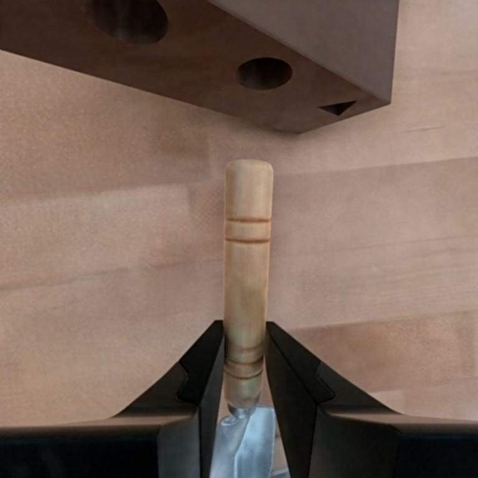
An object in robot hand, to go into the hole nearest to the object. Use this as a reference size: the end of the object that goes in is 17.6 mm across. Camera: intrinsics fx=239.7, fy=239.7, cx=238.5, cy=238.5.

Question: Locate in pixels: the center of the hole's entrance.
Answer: (263, 75)
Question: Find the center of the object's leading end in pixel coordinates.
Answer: (249, 160)
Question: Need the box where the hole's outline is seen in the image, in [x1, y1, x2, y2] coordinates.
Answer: [234, 57, 292, 90]
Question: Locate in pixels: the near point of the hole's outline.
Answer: (264, 57)
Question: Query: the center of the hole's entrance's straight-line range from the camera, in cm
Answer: 9.3 cm
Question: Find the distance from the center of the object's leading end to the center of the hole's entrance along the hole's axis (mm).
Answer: 25 mm
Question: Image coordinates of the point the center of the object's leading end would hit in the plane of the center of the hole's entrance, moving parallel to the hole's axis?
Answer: (250, 84)
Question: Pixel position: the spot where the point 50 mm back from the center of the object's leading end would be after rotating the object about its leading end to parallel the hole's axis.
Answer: (246, 297)
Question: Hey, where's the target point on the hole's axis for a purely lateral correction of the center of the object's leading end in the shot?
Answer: (261, 157)
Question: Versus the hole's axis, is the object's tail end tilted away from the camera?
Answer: Yes
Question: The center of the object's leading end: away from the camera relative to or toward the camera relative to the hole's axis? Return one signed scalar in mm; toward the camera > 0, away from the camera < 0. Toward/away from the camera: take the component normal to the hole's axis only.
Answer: -5
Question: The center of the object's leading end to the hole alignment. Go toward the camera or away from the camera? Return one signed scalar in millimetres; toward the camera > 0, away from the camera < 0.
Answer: 5
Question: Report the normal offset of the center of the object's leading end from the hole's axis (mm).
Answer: 7 mm
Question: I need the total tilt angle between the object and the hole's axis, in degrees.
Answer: 5 deg
